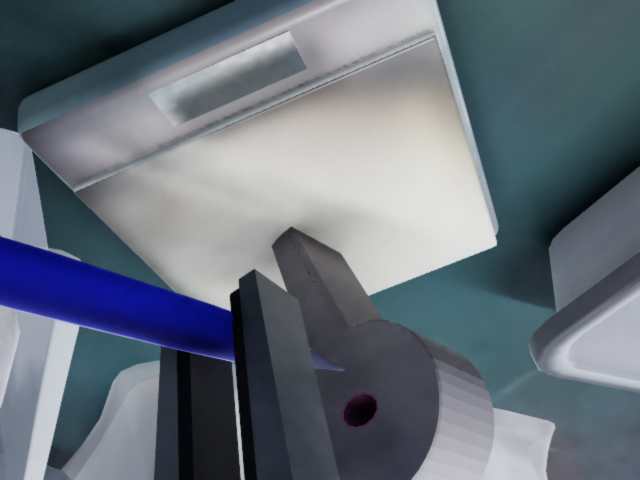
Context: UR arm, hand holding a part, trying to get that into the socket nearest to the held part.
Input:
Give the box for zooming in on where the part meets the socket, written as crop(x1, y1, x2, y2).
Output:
crop(270, 300, 450, 480)
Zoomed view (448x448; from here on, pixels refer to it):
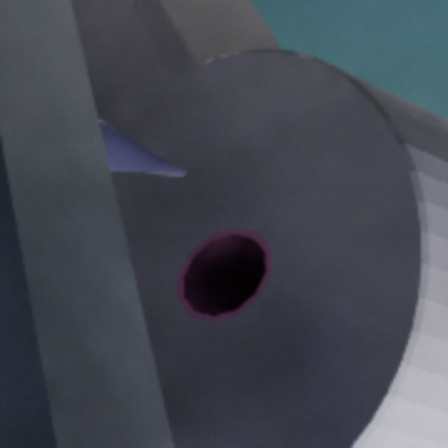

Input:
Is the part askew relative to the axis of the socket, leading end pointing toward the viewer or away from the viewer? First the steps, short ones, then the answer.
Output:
If it were straight, the part would be seen about 42° from end-on
It's seen about 32° from end-on
Its back end leans 42 - 32 = 10° toward the viewer, so its leading end points away from the viewer
=> Away

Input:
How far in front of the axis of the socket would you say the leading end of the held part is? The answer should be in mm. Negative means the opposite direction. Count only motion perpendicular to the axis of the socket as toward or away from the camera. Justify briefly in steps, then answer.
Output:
Leading end at (183, 173), socket at (224, 274)
Gap along the axis ≈ 12.2 mm
Pushed straight in, it lands at (260, 202)
Its miss has a component of 11.7 px toward the viewer
Scale that way ≈ 7.74 px/mm
Offset = 11.7 / 7.74 = 1.5 mm
=> 1.5
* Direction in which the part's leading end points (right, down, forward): [0.54, 0.28, 0.79]
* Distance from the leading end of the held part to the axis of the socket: 8.0 mm
